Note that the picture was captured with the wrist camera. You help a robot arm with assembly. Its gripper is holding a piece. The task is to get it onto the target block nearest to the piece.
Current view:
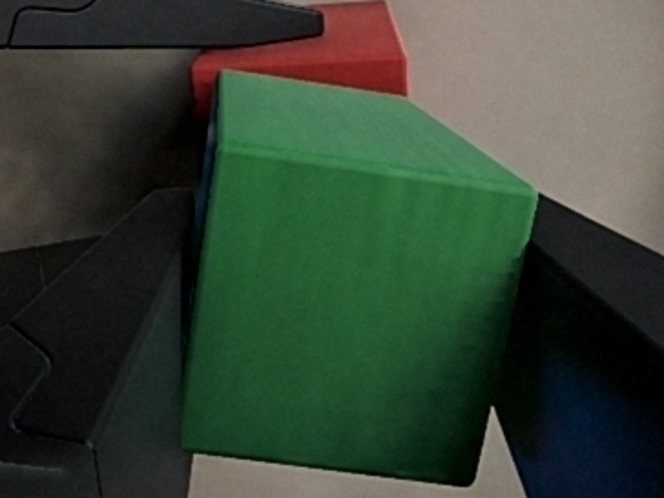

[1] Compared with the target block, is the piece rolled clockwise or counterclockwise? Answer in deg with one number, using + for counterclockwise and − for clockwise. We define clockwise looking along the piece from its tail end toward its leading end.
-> -13
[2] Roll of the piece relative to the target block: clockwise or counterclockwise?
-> Clockwise
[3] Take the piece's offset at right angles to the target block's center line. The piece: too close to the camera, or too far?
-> Too far
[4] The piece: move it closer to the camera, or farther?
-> Closer
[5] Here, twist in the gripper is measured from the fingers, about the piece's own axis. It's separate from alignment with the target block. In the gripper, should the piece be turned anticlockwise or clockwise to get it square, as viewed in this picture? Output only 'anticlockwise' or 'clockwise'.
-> anticlockwise
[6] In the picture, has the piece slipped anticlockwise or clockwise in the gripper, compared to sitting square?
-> clockwise
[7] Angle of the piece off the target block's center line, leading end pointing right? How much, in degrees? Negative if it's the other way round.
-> -5
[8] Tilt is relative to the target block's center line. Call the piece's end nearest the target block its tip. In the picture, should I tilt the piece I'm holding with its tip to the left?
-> No
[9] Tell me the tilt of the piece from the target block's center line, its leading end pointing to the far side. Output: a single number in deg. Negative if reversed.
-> +7
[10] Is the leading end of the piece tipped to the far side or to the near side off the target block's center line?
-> Far side
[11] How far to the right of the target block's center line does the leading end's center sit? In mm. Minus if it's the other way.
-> -0.5
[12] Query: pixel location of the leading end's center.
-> [297, 177]
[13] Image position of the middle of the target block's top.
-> [302, 166]
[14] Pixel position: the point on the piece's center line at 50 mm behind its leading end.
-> [330, 269]
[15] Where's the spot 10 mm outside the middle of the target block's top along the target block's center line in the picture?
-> [299, 186]
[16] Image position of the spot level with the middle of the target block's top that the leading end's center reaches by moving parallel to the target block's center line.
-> [298, 170]
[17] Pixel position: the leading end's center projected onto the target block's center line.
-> [301, 173]
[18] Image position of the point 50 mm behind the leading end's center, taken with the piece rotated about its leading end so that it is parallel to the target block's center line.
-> [276, 318]
